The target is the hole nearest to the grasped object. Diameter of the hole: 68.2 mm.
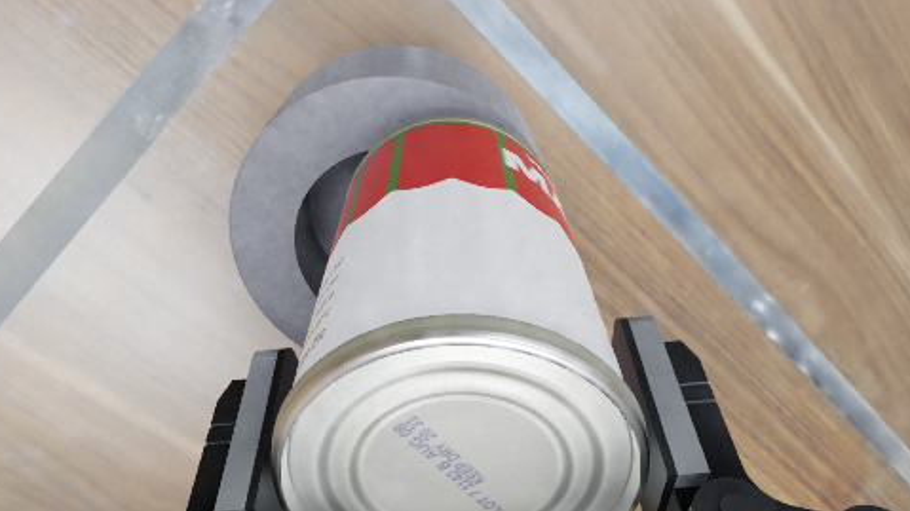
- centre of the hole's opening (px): (397,249)
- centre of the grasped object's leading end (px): (452,224)
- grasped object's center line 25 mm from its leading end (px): (453,265)
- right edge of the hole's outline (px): (499,253)
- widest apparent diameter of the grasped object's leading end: 215 px
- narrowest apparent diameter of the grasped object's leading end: 197 px
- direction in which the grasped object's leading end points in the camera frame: [-0.03, -0.59, 0.81]
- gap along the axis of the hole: 9.7 mm
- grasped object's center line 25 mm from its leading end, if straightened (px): (454,263)
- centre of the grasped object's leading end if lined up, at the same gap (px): (396,263)
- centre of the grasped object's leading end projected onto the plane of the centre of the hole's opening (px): (451,211)
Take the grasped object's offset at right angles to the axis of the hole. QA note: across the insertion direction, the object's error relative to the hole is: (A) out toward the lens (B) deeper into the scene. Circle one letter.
A
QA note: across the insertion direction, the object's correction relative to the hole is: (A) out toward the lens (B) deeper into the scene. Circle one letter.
B
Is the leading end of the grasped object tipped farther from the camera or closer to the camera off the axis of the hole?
closer
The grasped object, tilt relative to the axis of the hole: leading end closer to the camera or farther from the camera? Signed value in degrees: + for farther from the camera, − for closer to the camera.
-2
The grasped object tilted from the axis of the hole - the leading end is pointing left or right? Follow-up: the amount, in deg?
1° right
